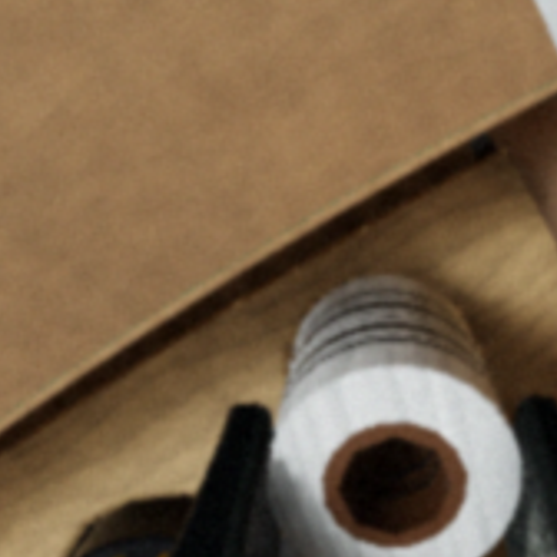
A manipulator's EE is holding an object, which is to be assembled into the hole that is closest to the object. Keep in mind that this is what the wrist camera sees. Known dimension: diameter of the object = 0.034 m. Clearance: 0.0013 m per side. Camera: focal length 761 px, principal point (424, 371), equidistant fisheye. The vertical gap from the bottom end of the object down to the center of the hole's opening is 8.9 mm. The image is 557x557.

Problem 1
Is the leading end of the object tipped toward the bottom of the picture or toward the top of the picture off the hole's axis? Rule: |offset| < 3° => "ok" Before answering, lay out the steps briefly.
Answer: Leading end at (384, 363)
30 mm back along its center line: (390, 434)
If it were straight, that would be at (391, 412)
The difference has a component of 22.8 px toward the bottom of the picture
At about 6.36 px/mm, that's 22.8 / 6.36 = 3.6 mm
Its rear end leans asin(3.6 / 30) = 7° that way, so its leading end points toward the top of the picture
=> Up

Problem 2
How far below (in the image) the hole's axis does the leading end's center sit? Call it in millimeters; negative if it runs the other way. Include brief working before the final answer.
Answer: Leading end at (384, 363), hole at (382, 374)
Gap along the axis ≈ 8.9 mm
Pushed straight in, it lands at (382, 353)
Its miss has a component of 21.6 px toward the top of the picture
Scale that way ≈ 4.9 px/mm
Offset = 21.6 / 4.9 = 4.4 mm
=> -4.4
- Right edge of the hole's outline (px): (479, 372)
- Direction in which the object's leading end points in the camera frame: [-0.08, -0.36, 0.93]
